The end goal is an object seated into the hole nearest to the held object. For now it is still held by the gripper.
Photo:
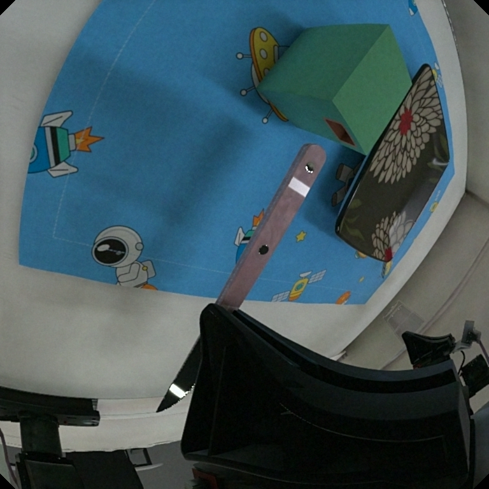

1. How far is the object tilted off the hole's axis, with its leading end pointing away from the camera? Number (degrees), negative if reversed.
2
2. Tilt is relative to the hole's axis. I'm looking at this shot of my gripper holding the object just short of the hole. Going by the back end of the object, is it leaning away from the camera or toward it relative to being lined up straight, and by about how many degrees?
Toward the camera, 2°
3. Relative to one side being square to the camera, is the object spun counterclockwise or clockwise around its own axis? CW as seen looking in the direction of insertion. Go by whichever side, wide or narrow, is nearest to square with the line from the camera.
clockwise
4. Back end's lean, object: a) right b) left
a
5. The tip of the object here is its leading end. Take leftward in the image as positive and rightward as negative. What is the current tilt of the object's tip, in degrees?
7°
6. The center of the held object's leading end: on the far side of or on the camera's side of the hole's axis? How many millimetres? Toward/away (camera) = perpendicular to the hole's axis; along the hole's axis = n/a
far side, 1.8 mm
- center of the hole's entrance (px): (340, 132)
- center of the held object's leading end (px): (317, 145)
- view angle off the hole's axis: 70°
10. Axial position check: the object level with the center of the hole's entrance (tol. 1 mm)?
no
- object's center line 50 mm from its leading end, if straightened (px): (259, 227)
